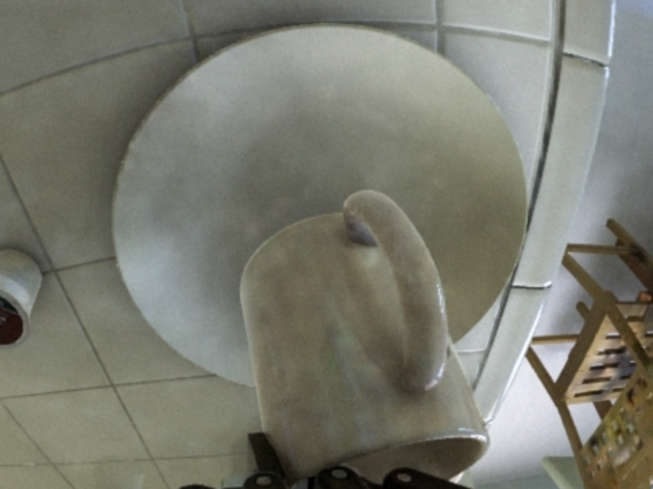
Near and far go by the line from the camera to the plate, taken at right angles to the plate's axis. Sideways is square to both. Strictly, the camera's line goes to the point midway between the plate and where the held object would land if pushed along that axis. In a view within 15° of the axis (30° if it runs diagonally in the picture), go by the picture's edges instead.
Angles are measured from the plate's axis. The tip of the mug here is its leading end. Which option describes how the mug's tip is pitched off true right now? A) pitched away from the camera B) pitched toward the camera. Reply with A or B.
B

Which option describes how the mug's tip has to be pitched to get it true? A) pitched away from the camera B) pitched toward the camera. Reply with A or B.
A

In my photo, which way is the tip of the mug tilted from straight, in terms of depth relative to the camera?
Toward the camera

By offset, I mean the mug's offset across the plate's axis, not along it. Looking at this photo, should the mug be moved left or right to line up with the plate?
It should be moved right.

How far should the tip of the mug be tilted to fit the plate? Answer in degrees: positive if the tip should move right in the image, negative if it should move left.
+3°

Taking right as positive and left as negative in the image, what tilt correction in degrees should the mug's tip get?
3°

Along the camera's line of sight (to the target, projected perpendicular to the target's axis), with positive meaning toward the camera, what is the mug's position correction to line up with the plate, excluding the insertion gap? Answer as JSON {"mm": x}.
{"mm": 3}
